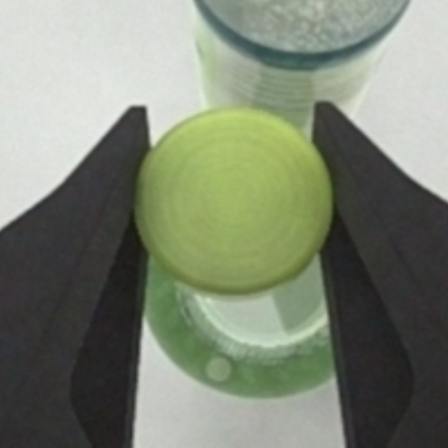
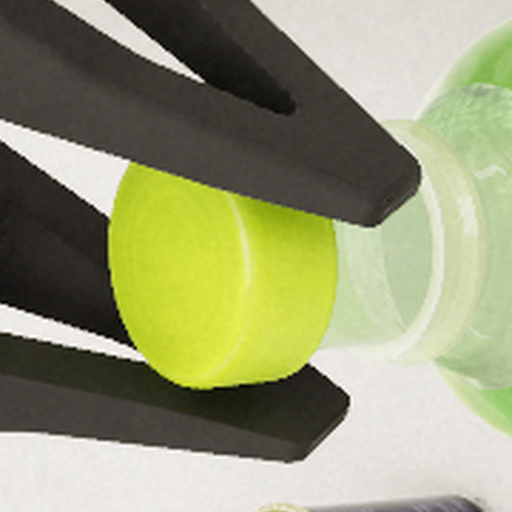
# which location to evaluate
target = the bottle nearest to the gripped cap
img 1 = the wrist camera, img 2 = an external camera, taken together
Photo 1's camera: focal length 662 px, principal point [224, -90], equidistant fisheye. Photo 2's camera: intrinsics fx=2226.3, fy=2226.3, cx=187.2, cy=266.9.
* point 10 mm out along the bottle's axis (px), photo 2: [236, 254]
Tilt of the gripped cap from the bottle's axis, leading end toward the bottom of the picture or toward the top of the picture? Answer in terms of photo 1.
down
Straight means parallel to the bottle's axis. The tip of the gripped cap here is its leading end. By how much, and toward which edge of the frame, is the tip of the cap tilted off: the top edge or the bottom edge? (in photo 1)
2° toward the bottom edge
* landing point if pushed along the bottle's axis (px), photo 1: [234, 223]
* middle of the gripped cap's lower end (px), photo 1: [233, 211]
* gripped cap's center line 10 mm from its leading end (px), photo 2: [186, 259]
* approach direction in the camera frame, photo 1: [0.02, 0.57, 0.82]
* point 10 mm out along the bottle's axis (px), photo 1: [273, 266]
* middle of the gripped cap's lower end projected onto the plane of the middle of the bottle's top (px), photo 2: [356, 243]
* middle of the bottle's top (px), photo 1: [270, 269]
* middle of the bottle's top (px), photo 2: [302, 248]
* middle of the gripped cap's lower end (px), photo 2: [256, 252]
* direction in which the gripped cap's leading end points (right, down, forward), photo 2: [0.82, -0.09, 0.57]
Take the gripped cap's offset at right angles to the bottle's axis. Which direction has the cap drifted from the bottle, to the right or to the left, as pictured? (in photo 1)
It has drifted to the left.
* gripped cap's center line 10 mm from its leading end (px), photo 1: [233, 199]
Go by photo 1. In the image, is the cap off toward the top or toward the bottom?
Top
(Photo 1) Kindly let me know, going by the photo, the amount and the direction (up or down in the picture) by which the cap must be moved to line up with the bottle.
Down, 9.0 mm
